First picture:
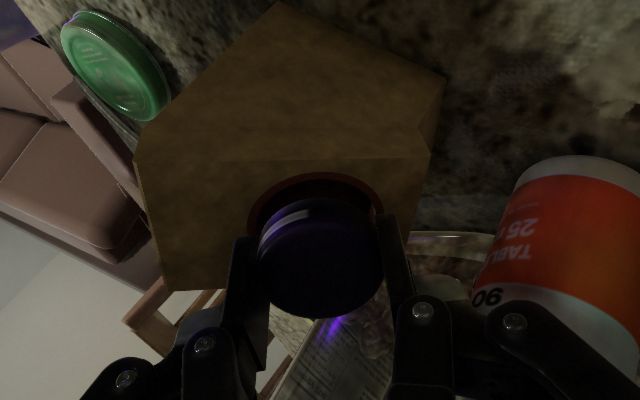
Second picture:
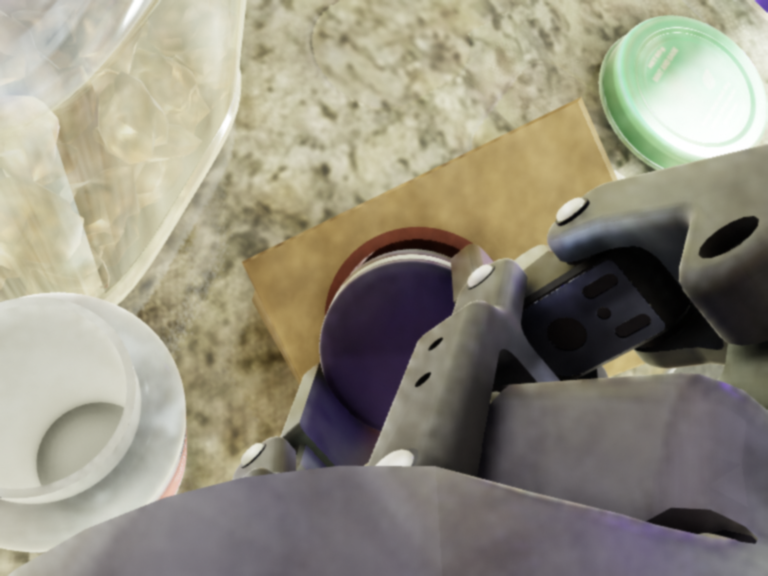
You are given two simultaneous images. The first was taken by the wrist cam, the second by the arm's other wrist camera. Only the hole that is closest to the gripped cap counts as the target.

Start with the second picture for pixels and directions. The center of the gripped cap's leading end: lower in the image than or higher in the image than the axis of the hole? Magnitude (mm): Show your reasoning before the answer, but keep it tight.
Leading end at (412, 332), hole at (419, 324)
Gap along the axis ≈ 9.4 mm
Pushed straight in, it lands at (419, 323)
Its miss has a component of 1.2 px toward the top of the picture
Scale that way ≈ 3.98 px/mm
Offset = 1.2 / 3.98 = 0.3 mm
So: higher, 0.3 mm
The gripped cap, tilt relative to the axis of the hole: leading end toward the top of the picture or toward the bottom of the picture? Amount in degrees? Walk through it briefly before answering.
Leading end at (412, 332)
10 mm back along its center line: (411, 347)
If it were straight, that would be at (405, 343)
The difference has a component of 3.3 px toward the bottom of the picture
At about 4.41 px/mm, that's 3.3 / 4.41 = 0.7 mm
Its back end leans asin(0.7 / 10) = 4° that way, so its leading end points toward the top of the picture
So: up, 4°
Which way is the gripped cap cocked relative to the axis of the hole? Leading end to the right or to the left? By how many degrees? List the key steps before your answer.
Leading end at (412, 332)
10 mm back along its center line: (411, 347)
If it were straight, that would be at (405, 343)
The difference has a component of 6.4 px to the right
At about 4.49 px/mm, that's 6.4 / 4.49 = 1.4 mm
Its back end leans asin(1.4 / 10) = 8° that way, so its leading end points to the left
So: left, 8°
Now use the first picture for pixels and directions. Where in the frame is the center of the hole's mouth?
(316, 226)
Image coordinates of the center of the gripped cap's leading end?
(319, 246)
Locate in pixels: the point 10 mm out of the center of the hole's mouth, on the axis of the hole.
(319, 247)
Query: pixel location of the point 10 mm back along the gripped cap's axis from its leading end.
(320, 266)
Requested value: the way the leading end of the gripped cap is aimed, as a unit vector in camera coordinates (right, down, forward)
[-0.03, -0.56, 0.83]
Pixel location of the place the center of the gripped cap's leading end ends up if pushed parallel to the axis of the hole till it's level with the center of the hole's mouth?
(316, 226)
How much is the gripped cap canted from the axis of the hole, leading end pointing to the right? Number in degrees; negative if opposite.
+4
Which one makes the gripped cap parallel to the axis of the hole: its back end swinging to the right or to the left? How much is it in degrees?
right, 4°
